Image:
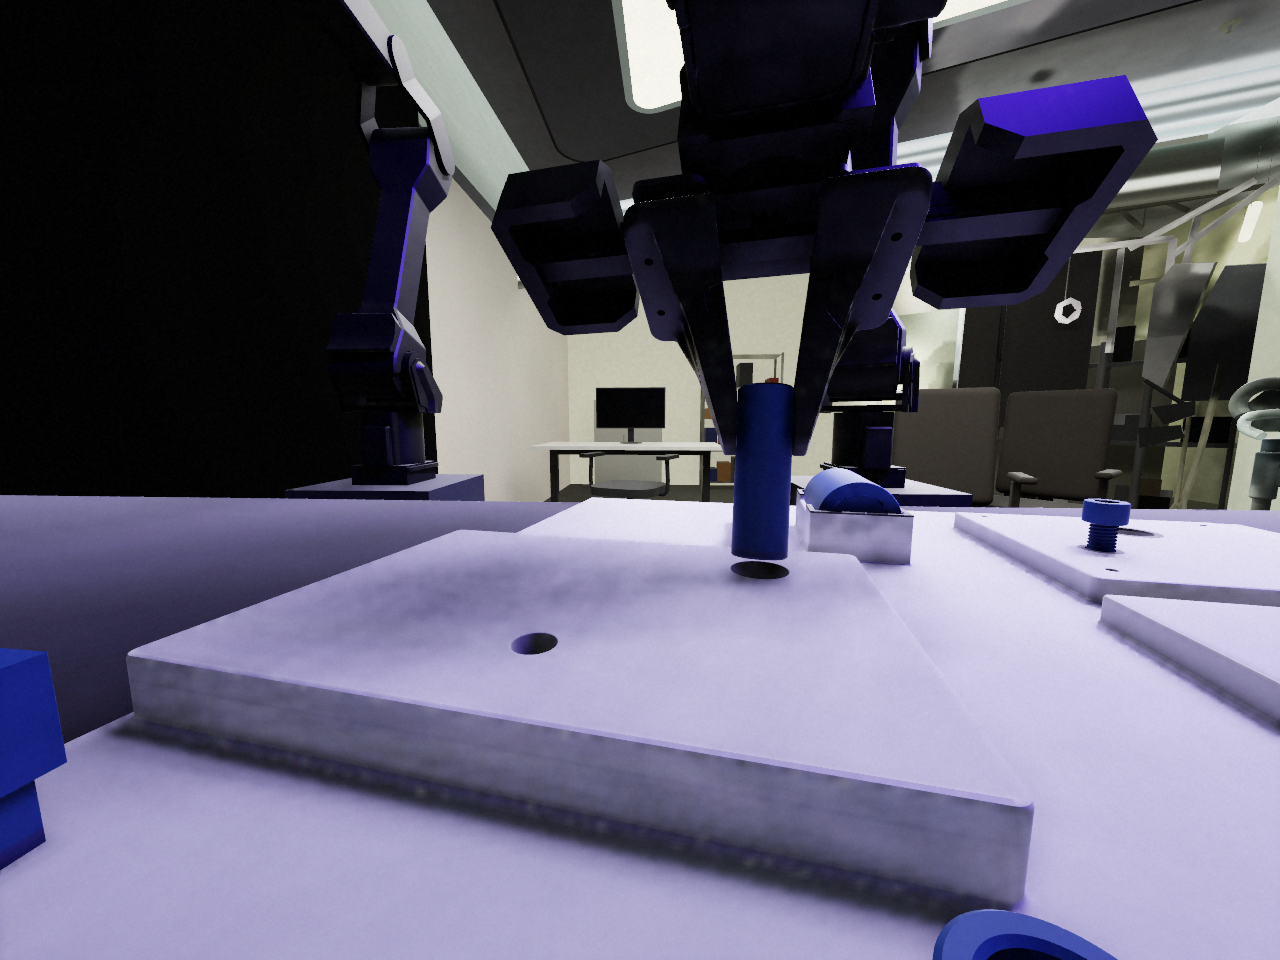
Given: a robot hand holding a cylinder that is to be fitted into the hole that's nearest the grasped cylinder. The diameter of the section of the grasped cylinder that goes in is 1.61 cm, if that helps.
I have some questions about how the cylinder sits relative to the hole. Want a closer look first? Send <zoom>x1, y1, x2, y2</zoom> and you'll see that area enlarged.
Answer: <zoom>620, 360, 940, 680</zoom>
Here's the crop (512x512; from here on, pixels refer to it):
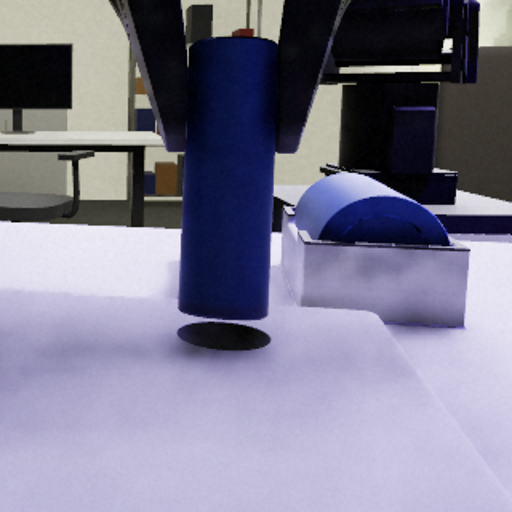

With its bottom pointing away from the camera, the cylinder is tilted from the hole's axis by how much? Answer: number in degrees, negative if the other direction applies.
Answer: -8.4

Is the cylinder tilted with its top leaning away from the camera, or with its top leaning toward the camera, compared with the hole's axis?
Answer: Away

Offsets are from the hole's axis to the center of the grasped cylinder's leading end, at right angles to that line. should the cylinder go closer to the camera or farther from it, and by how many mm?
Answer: farther from the camera, 1.5 mm

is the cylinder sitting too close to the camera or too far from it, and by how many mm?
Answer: too close to the camera, 1.5 mm

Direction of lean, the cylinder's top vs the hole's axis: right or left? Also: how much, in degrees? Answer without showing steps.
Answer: 0.3 degrees right
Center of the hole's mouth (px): x=223, y=334
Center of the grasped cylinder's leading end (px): x=222, y=313
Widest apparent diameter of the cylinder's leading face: 91 px
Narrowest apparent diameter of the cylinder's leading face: 12 px
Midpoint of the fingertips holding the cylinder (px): x=239, y=146
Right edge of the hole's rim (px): x=270, y=338
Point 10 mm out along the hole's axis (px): x=224, y=282
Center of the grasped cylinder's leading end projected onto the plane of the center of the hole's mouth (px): x=221, y=337
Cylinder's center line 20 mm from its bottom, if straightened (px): x=225, y=206
